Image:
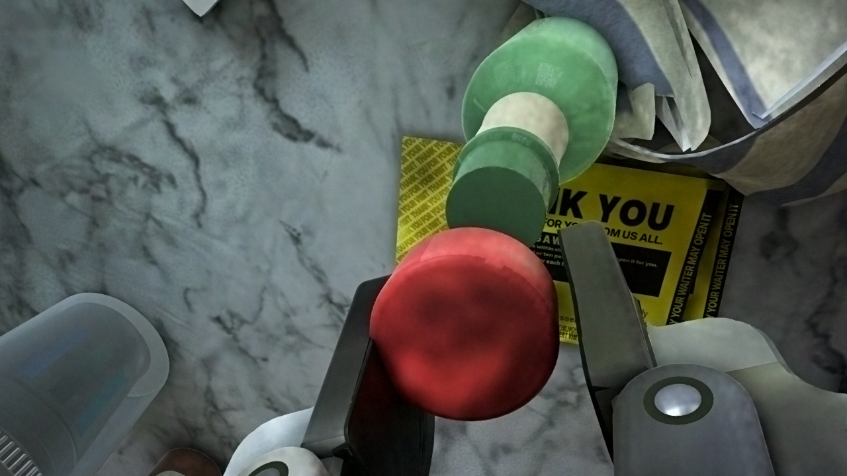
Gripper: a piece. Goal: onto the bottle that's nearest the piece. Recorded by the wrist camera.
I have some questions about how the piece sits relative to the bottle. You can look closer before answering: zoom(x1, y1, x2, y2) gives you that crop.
zoom(320, 90, 660, 430)
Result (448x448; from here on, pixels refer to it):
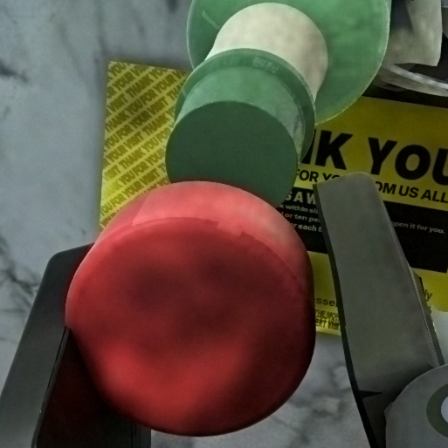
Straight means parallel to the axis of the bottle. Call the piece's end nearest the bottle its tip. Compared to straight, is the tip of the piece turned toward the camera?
No
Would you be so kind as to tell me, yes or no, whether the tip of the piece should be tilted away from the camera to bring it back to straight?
No
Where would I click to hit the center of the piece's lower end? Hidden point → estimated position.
[199, 284]
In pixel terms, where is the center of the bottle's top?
[229, 164]
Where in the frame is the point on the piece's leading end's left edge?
[93, 254]
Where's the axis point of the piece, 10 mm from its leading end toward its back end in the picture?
[189, 322]
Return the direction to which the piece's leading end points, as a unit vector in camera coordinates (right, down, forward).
[0.18, -0.30, 0.94]
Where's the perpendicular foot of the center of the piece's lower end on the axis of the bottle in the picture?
[196, 282]
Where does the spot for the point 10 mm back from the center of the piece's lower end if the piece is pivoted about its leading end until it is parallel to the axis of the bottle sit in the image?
[186, 333]
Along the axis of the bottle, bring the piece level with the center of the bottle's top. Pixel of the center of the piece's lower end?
[232, 165]
